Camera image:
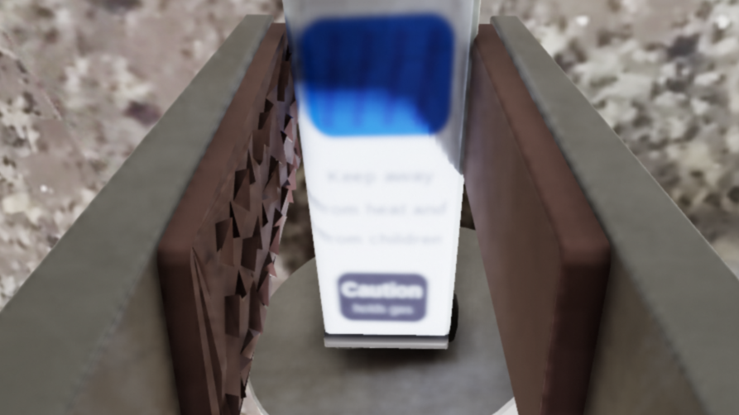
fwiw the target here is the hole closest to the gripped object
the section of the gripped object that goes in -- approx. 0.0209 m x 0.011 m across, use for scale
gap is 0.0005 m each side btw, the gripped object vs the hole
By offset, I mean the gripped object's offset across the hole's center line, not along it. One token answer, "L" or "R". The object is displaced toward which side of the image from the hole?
L
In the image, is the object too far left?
Yes
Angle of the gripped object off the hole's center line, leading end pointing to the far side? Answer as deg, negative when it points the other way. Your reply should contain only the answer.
3.1
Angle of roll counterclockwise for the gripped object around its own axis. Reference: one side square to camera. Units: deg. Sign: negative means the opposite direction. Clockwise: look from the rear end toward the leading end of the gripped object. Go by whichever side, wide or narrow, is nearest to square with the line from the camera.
-0.5
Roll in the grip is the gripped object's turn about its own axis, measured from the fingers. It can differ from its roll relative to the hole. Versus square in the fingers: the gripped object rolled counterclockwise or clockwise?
clockwise
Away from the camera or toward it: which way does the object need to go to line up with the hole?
away
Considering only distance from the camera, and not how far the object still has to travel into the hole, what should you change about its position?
Move it farther from the camera
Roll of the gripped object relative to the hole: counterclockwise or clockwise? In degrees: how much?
counterclockwise, 5.6°
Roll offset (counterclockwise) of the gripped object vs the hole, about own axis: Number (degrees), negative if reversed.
5.6
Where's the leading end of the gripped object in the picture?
[386, 326]
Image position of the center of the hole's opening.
[395, 320]
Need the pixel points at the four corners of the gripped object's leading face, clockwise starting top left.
[329, 302], [445, 304], [448, 351], [323, 349]
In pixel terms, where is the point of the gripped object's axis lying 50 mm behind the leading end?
[390, 42]
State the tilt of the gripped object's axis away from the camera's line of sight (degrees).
43.5°
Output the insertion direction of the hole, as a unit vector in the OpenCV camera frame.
[0.19, 0.78, 0.60]
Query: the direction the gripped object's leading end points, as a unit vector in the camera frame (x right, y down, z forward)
[-0.03, 0.79, 0.62]
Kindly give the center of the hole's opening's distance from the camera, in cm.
12.6 cm
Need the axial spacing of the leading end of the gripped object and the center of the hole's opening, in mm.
4.1 mm
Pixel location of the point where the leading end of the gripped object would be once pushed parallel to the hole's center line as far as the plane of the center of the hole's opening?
[391, 342]
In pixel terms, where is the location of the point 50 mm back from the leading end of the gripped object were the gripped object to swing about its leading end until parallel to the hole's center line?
[303, 48]
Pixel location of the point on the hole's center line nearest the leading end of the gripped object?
[390, 303]
